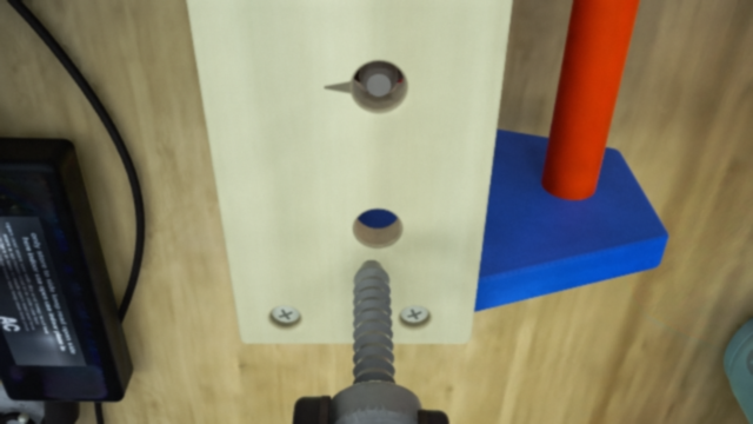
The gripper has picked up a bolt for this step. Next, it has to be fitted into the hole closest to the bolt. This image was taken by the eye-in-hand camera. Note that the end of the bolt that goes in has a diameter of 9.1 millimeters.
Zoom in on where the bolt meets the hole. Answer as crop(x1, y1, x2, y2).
crop(230, 130, 470, 370)
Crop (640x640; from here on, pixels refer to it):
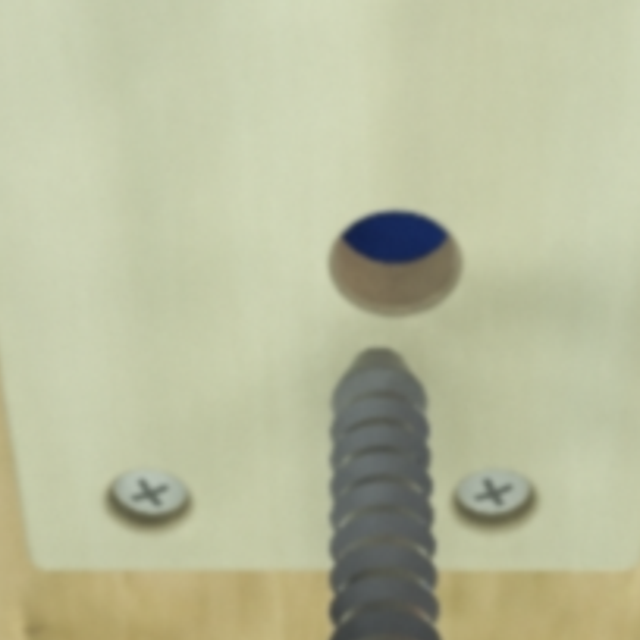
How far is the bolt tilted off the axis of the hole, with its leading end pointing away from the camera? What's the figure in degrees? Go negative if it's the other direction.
-4
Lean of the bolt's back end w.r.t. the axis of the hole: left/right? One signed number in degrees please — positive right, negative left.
1
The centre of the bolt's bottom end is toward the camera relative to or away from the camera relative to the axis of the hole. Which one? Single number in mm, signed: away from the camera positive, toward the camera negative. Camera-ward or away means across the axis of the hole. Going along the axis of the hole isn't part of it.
4.6
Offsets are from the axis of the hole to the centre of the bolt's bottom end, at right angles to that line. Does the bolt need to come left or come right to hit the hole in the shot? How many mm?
Right, 1.7 mm
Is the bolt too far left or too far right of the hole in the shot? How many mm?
Left, 1.7 mm
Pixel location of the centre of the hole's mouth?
(395, 265)
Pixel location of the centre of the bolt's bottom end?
(378, 368)
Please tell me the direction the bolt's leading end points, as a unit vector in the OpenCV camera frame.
[-0.02, -0.64, 0.77]
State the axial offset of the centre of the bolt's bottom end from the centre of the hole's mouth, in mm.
10.2 mm
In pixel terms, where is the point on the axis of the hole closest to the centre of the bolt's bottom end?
(396, 330)
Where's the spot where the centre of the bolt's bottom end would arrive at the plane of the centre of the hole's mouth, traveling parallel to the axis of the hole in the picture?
(378, 302)
